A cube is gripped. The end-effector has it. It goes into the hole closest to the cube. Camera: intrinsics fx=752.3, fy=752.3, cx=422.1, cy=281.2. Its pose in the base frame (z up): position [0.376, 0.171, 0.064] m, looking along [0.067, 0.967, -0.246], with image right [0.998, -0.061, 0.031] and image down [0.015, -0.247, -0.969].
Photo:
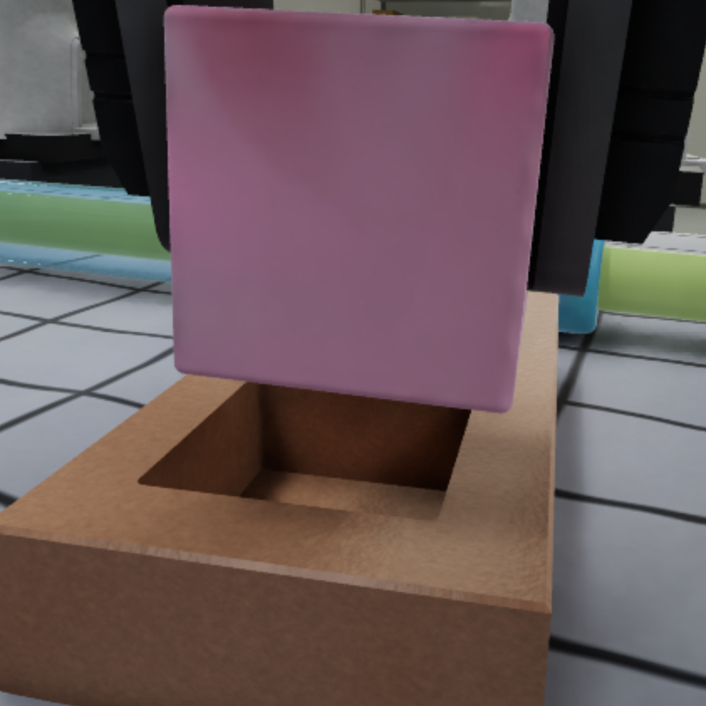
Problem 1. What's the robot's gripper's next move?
Swing the cube's back end 2° further from the camera, pivoting on its bottom. Shift the cube 6 mm to the left and 10 mm further from the camera. Then guide it straight in.
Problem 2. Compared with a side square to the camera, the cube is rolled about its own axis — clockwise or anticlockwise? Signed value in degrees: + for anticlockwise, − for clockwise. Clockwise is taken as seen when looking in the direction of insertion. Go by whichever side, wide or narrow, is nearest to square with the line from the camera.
-12
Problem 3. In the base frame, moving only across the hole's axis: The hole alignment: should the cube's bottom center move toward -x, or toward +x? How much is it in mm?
-x, 6 mm
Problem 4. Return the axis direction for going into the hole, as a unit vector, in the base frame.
[0.00, 0.00, -1.00]
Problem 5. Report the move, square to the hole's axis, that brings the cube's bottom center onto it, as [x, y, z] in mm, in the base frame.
[-6.0, 10.1, 0.0]
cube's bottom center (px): (377, 334)
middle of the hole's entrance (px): (330, 431)
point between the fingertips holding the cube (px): (386, 190)
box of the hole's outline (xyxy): [133, 370, 477, 523]
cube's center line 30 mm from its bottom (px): (389, 67)
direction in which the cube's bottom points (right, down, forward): [-0.06, 0.96, 0.28]
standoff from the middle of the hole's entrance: 17 mm
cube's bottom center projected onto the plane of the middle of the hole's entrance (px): (375, 467)
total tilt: 3°
